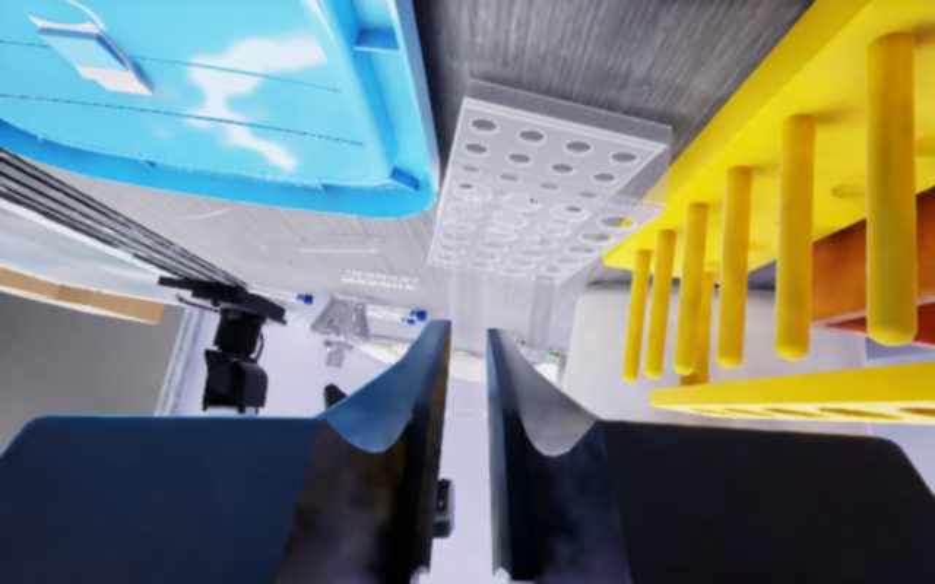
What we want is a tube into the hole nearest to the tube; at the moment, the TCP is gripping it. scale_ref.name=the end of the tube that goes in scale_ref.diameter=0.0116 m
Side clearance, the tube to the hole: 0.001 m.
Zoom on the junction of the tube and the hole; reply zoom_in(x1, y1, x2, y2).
zoom_in(350, 110, 550, 310)
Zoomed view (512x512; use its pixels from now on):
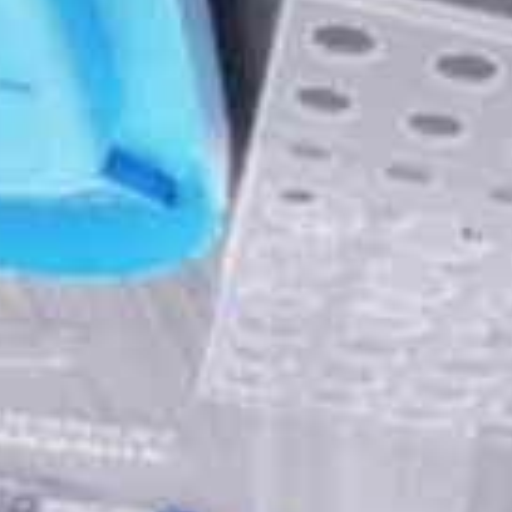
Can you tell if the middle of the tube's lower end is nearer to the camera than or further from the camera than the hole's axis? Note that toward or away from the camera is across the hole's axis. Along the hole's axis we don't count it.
nearer
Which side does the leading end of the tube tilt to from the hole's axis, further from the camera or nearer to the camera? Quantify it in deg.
further, 15.9 degrees
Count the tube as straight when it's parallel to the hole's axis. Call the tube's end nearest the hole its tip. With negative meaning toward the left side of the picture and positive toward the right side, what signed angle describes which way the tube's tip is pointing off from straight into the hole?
-6.9°
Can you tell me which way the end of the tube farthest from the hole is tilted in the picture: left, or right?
Right
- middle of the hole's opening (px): (312, 213)
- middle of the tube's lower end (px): (310, 216)
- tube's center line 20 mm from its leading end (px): (308, 337)
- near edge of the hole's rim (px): (316, 193)
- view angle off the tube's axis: 51.0 degrees
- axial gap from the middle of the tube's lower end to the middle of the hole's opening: 3.0 mm
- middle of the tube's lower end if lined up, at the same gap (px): (309, 233)
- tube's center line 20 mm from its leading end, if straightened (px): (286, 353)
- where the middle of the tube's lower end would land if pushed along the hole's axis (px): (314, 196)
